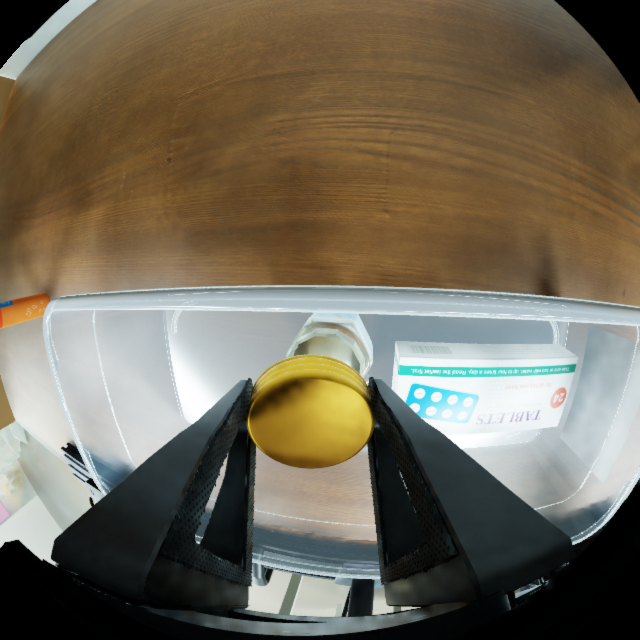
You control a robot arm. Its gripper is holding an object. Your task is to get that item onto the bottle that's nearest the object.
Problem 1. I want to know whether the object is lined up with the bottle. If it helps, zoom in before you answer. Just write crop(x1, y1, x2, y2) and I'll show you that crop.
crop(200, 300, 420, 520)
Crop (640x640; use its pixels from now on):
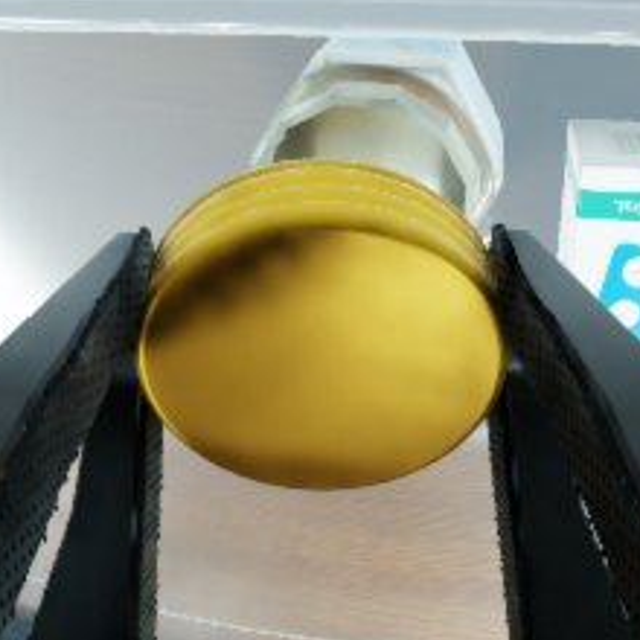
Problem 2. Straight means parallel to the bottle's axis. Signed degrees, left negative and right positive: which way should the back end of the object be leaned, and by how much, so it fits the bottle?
-13°
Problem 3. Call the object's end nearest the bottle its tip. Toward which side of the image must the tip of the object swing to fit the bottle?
Right
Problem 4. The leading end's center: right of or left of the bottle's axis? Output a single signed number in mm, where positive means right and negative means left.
0.3
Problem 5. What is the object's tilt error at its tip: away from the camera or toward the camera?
The tip is off by 4° toward the camera.
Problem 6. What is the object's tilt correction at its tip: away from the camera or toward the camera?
The tip needs 4° away from the camera.
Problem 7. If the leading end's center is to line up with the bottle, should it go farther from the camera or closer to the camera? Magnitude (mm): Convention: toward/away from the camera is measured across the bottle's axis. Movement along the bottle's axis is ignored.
0.3 mm farther
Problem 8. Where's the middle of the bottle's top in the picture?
(361, 205)
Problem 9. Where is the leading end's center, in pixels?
(322, 311)
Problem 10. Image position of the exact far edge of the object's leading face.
(273, 425)
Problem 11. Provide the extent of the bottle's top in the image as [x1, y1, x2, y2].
[251, 95, 475, 304]
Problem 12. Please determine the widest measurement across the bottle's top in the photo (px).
227
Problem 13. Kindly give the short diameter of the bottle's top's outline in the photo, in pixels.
205
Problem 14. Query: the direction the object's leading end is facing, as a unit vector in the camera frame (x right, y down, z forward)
[-0.03, -0.35, 0.94]
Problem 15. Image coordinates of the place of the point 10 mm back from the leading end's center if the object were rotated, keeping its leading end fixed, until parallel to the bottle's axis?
(303, 357)
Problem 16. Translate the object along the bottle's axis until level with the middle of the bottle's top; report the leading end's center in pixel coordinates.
(363, 204)
